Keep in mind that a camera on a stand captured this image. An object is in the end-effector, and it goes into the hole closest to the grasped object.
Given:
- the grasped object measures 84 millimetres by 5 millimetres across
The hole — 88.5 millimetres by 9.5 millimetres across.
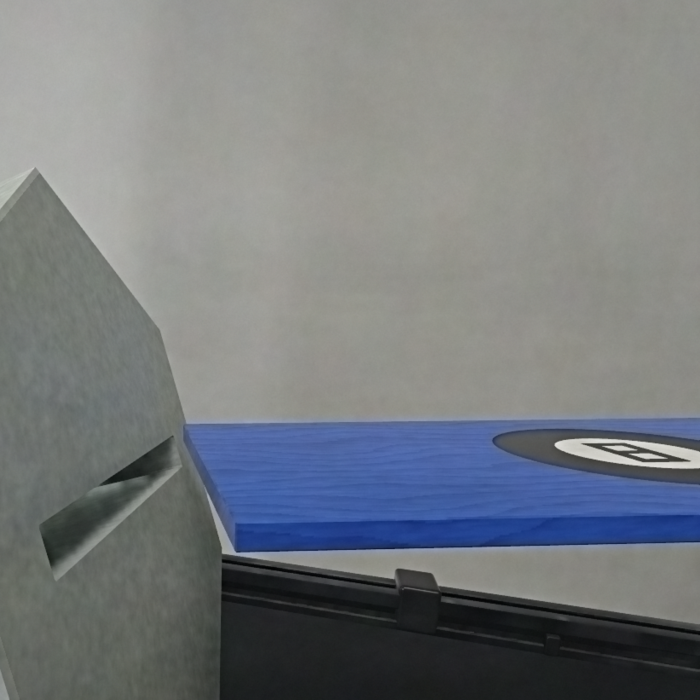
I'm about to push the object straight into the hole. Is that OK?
No. Swing the object's tail end 12.3° toward the top of the picture and 21.4° nearer to the camera, pivoting on its leading end. Roll it 4.3° clockwise, as seen from its tail end. Then slide it straight in.

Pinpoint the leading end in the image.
x=201, y=469

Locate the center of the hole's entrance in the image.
x=131, y=487

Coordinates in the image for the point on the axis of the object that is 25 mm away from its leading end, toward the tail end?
x=315, y=467

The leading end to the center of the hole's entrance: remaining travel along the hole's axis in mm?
16.6 mm

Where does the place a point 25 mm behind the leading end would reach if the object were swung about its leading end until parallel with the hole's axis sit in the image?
x=316, y=442

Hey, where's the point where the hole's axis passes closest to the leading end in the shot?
x=201, y=470

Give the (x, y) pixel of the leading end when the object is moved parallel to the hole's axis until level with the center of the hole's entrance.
x=131, y=486
